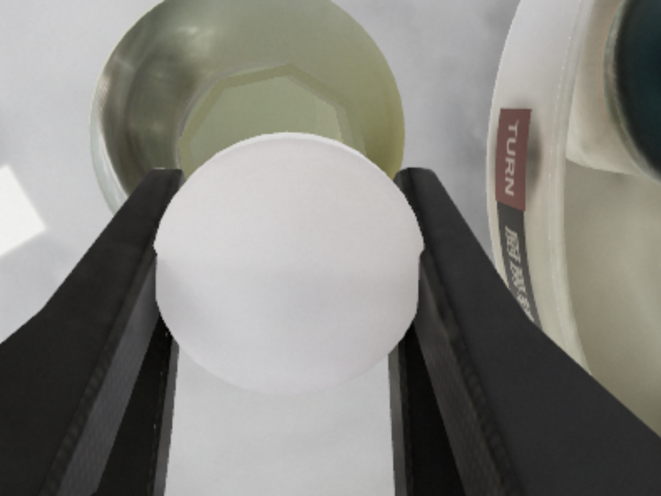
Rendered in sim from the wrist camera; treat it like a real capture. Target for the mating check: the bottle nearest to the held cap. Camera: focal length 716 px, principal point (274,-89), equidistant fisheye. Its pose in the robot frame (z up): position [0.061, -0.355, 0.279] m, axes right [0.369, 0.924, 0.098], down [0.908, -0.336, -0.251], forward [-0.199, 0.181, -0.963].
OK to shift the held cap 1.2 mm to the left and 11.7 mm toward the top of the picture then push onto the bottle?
Not yet. Swing the held cap's rear end 6.3° to the right, pivoting on its leading end. Then make that move, and guide it straight on.
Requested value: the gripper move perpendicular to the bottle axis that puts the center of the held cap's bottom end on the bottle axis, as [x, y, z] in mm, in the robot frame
[-11.3, 3.2, 0.0]
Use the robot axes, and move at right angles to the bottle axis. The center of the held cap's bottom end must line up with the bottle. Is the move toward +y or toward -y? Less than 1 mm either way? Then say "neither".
+y
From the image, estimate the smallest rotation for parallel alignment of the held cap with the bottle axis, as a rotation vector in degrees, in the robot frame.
[-6, 1, 0]
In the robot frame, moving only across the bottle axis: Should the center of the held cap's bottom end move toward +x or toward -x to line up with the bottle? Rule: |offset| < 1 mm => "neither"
-x
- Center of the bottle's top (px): (274,159)
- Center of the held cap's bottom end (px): (288,252)
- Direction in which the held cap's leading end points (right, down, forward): [0.01, 0.24, 0.97]
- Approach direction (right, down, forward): [-0.10, 0.25, 0.96]
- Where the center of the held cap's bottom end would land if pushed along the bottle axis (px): (284,244)
